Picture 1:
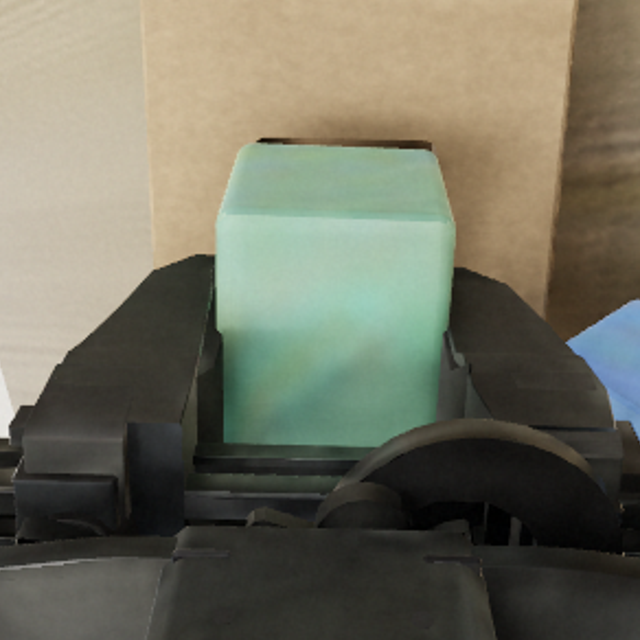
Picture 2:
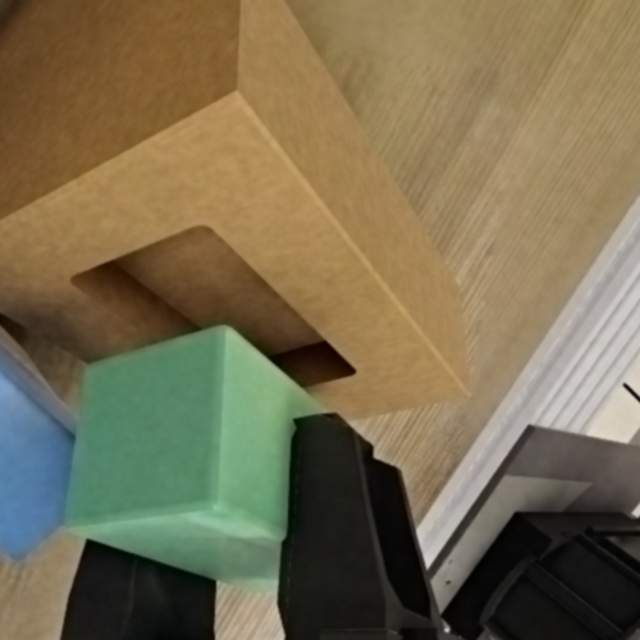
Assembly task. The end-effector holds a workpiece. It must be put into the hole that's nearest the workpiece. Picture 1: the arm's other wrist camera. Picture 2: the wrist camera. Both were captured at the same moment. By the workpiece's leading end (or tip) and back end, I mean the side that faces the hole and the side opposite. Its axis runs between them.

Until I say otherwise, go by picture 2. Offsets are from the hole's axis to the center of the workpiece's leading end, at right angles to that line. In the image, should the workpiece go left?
Yes

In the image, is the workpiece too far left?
No

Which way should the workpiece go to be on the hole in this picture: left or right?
left

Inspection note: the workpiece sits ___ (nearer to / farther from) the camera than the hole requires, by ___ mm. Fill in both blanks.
Farther from, 2.6 mm

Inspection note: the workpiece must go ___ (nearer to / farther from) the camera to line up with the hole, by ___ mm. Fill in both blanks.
Nearer to, 2.6 mm

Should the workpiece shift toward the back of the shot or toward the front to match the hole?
Toward the front
